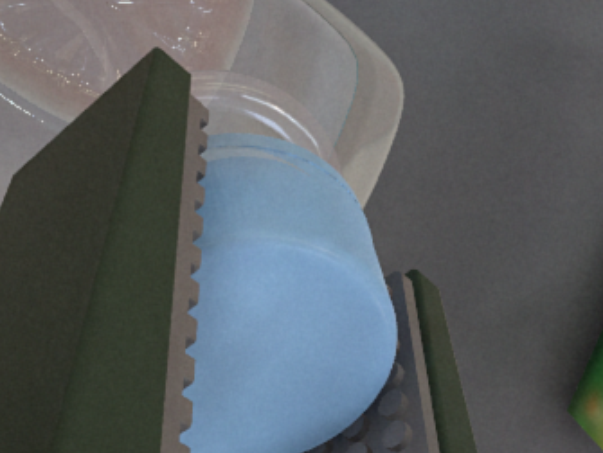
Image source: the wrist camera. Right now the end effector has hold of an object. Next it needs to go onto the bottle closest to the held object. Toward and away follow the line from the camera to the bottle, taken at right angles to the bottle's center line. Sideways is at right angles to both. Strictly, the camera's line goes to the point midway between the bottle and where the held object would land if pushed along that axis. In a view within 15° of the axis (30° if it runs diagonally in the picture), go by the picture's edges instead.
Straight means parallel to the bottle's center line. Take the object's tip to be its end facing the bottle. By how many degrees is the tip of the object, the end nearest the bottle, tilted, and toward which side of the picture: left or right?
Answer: 10° to the right
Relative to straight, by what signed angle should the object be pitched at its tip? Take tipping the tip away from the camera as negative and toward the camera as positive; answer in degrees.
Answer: -9°
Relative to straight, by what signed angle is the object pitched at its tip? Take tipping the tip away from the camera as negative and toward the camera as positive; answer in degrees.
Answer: +9°
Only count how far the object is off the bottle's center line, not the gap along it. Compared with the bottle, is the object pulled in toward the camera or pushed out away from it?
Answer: Pushed out
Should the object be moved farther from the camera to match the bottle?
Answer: No
